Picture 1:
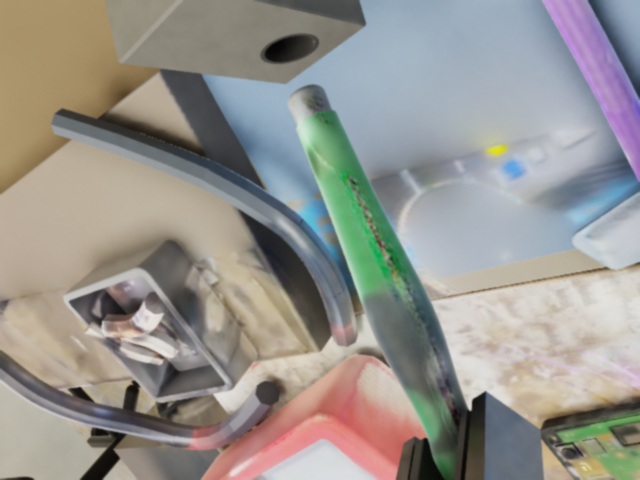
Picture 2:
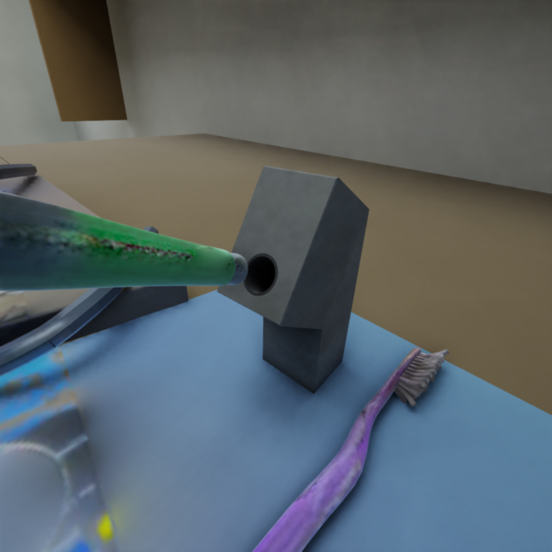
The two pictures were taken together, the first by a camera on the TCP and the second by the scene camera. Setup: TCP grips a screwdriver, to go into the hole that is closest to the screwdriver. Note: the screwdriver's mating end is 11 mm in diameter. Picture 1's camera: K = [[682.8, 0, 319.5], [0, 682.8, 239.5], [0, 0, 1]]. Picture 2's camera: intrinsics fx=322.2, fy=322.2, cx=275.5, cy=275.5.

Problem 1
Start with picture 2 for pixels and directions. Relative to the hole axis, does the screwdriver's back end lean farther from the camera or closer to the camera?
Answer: closer

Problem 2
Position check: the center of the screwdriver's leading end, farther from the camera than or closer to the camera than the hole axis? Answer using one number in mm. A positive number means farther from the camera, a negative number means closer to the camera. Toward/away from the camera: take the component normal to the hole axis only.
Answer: 0

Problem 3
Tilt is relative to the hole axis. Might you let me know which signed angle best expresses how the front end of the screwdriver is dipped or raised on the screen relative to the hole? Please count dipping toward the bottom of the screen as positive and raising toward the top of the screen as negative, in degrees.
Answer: -5.7°

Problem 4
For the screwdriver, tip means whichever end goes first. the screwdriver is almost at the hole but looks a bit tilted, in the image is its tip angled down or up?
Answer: its tip is angled up.

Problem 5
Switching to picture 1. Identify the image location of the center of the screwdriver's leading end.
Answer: (303, 92)

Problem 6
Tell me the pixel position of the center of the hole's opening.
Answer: (289, 49)

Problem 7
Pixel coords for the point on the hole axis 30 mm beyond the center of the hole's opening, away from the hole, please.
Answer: (321, 165)

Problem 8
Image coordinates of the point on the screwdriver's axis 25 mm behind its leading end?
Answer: (344, 185)

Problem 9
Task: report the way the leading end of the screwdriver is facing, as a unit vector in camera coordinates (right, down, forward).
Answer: [-0.39, -0.90, 0.18]

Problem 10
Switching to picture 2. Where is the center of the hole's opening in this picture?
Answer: (259, 274)

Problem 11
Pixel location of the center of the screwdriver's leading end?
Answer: (237, 269)

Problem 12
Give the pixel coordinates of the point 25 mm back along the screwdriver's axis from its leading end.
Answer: (175, 262)

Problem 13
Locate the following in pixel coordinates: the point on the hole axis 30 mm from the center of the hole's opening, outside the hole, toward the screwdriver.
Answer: (191, 254)

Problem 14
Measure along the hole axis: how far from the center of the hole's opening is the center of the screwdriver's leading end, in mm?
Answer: 11 mm

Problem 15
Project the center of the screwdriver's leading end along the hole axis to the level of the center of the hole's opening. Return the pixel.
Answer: (260, 275)

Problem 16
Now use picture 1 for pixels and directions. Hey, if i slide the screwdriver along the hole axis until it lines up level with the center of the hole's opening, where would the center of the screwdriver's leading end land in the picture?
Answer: (291, 49)
